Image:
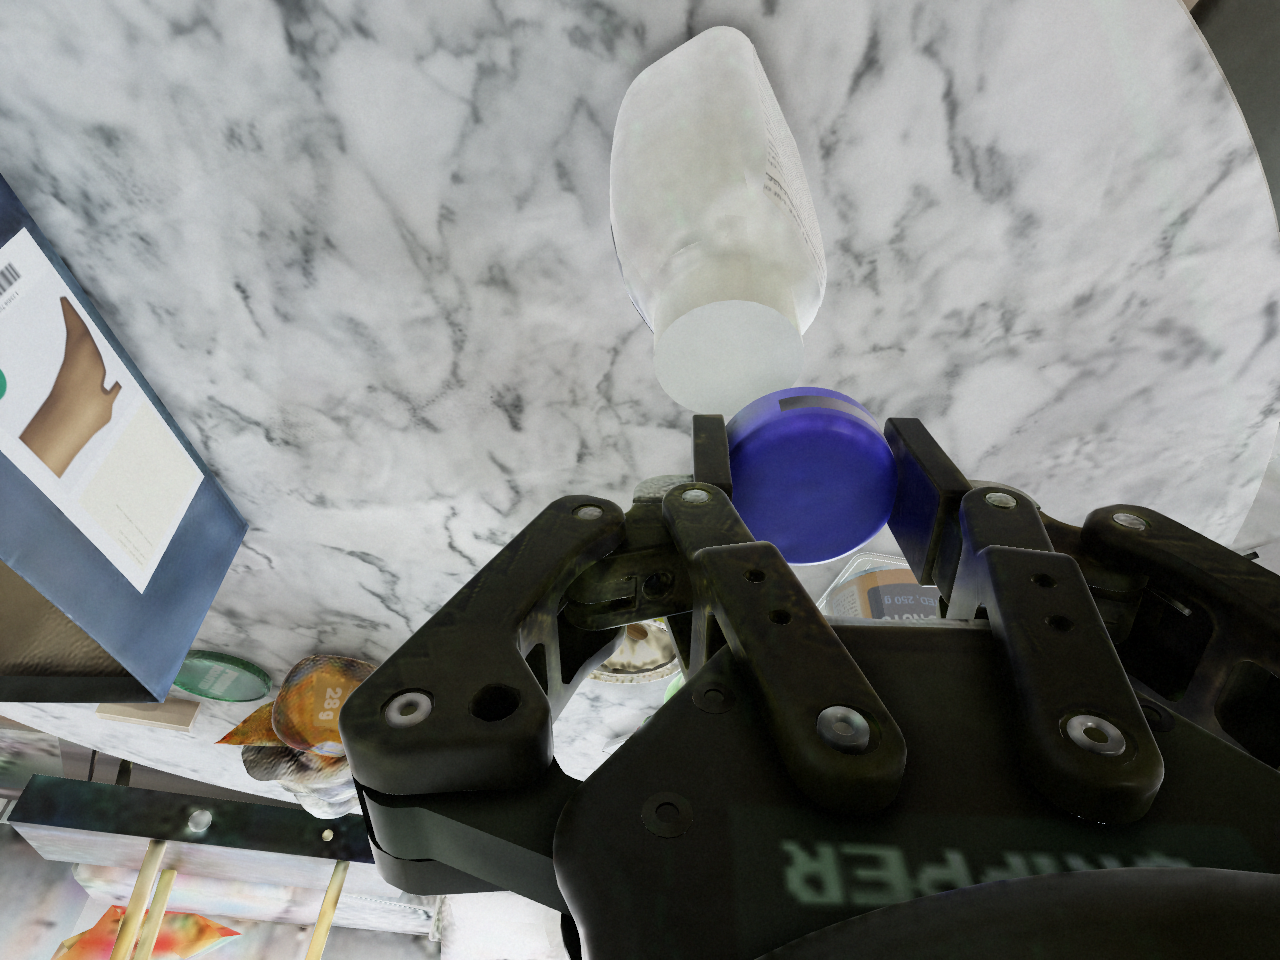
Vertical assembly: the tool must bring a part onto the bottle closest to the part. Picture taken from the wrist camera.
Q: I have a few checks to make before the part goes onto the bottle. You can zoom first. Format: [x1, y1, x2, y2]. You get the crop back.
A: [550, 230, 1050, 730]
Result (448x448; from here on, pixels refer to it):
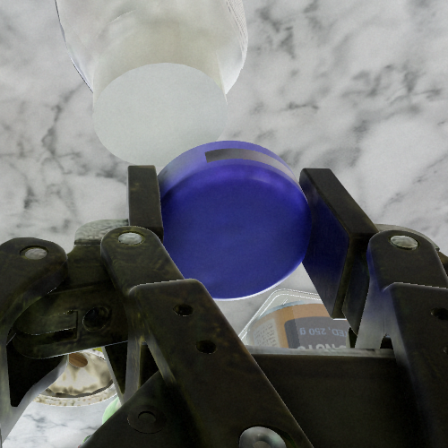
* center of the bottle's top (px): (159, 119)
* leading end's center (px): (221, 206)
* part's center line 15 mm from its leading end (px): (229, 237)
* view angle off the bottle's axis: 39°
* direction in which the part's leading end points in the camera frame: [0.05, -0.53, 0.85]
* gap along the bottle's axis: 19.9 mm
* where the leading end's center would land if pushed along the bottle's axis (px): (213, 155)
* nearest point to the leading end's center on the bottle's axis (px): (163, 169)
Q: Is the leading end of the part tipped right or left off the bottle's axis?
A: left
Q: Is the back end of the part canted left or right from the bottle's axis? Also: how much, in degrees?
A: right, 2°
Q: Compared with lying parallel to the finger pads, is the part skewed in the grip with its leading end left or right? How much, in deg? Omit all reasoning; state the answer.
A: right, 1°
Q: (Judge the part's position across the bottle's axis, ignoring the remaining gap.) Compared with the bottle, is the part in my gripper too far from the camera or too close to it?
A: It's too far from the camera.
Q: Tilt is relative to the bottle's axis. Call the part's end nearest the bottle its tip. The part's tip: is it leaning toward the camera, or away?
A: away
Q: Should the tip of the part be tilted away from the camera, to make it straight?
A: No
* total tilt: 17°
